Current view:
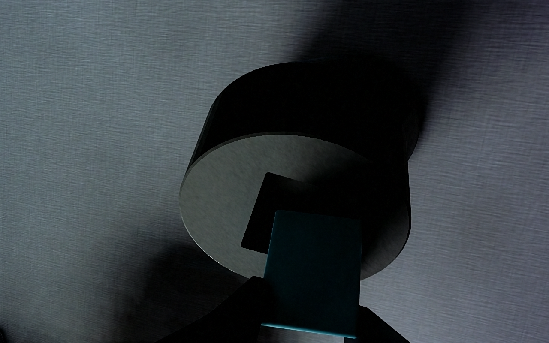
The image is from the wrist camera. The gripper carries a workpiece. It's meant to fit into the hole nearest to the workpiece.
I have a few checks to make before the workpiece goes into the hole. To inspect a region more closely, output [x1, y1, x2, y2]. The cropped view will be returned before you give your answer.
[140, 33, 450, 343]
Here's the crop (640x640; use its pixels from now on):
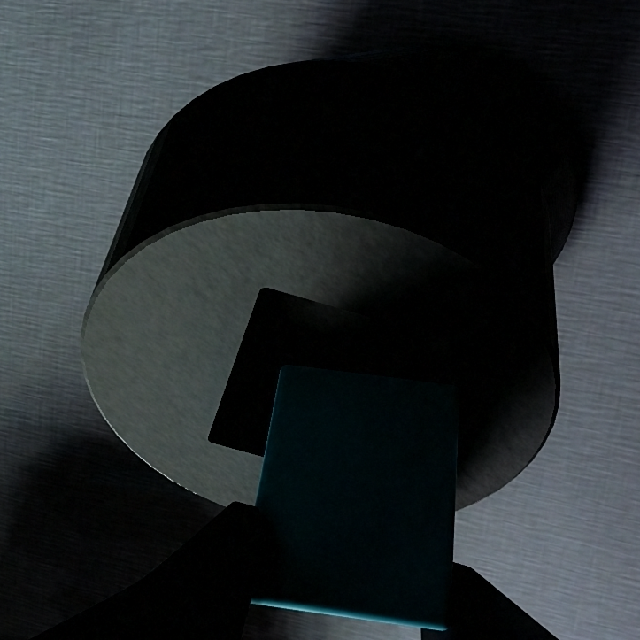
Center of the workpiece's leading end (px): (361, 444)
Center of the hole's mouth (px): (313, 392)
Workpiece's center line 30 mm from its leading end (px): (343, 606)
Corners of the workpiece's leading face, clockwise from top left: (281, 360), (460, 382), (430, 517), (278, 496)
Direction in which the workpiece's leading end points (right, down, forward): [0.15, -0.73, 0.67]
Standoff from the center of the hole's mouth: 4.3 mm
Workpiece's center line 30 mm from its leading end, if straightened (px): (345, 600)
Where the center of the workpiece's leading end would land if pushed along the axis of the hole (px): (363, 425)
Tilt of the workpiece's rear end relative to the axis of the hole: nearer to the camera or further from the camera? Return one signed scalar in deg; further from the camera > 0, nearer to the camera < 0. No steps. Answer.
+4
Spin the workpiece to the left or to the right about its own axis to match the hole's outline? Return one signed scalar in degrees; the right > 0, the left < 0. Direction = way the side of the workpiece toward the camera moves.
+13
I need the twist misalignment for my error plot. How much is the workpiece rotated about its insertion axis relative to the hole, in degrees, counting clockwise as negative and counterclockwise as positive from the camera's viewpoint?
13°
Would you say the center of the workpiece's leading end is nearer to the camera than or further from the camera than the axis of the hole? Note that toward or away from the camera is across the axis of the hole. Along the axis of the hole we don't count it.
Further
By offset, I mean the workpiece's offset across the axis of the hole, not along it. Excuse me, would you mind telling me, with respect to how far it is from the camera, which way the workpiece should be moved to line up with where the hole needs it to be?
Nearer the camera
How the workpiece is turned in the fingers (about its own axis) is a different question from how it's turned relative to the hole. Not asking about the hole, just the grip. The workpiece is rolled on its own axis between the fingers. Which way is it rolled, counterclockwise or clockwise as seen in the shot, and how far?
Counterclockwise, 14°
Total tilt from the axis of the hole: 4°
